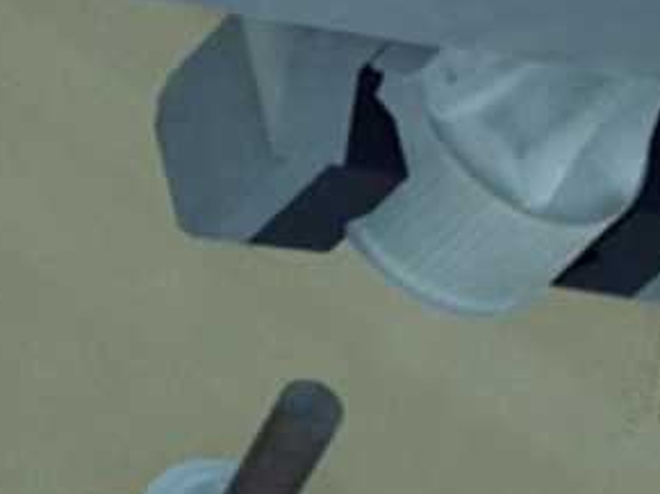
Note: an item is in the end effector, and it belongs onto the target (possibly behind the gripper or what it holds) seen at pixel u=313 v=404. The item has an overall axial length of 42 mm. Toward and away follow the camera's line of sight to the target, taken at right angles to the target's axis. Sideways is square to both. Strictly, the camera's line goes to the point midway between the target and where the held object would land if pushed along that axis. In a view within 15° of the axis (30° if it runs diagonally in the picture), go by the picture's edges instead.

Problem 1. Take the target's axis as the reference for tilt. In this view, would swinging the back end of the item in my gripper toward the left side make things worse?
No

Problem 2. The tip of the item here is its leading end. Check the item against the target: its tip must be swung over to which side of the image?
Right

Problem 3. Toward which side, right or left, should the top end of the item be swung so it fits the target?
left

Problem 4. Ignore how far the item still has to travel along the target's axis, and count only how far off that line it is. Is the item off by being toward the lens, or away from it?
Toward the lens, 2.6 mm.
